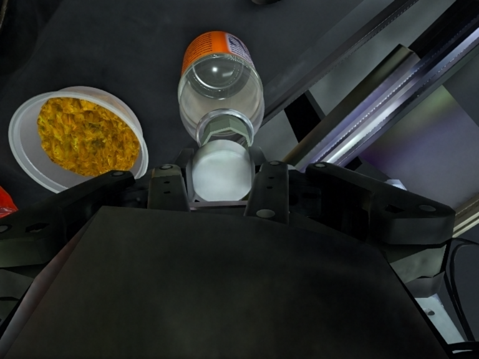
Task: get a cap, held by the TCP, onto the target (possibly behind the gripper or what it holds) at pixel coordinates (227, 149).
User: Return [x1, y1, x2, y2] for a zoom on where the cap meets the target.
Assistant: [170, 100, 290, 220]
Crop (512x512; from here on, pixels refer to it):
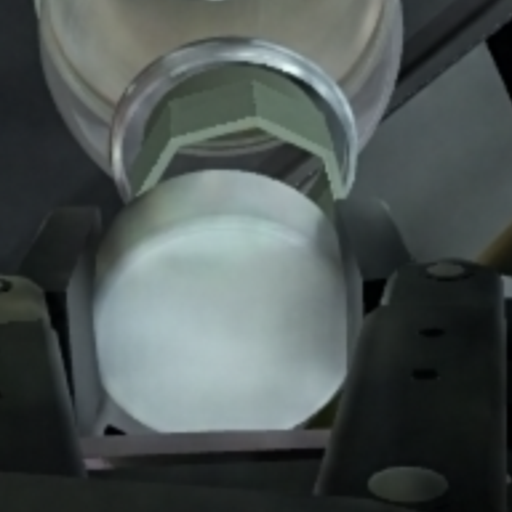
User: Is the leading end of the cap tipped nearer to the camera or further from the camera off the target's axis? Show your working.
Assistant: Leading end at (220, 285)
10 mm back along its center line: (223, 326)
If it were straight, that would be at (224, 331)
The difference has a component of 5.4 px nearer to the camera
At about 6.17 px/mm, that's 5.4 / 6.17 = 0.9 mm
Its tail end leans asin(0.9 / 10) = 5° that way, so its leading end points further from the camera
Final answer: Further
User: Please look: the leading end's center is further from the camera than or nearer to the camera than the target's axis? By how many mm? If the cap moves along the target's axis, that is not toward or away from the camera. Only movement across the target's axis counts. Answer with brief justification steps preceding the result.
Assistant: Leading end at (220, 285), target at (242, 212)
Gap along the axis ≈ 4.2 mm
Pushed straight on, it lands at (219, 267)
Its miss has a component of 52.7 px further from the camera
Scale that way ≈ 6.17 px/mm
Offset = 52.7 / 6.17 = 8.5 mm
Final answer: 8.5 mm further
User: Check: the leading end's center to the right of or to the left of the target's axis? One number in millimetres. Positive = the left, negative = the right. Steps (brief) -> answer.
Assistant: Leading end at (220, 285), target at (242, 212)
Gap along the axis ≈ 4.2 mm
Pushed straight on, it lands at (219, 267)
Its miss has a component of 27.6 px to the left
Scale that way ≈ 7.48 px/mm
Offset = 27.6 / 7.48 = 3.7 mm
Final answer: 3.7
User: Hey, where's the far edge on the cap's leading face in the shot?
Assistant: (230, 390)
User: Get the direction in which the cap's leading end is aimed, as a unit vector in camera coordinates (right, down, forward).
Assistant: [-0.08, -0.55, 0.83]
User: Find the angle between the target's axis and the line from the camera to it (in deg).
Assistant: 33
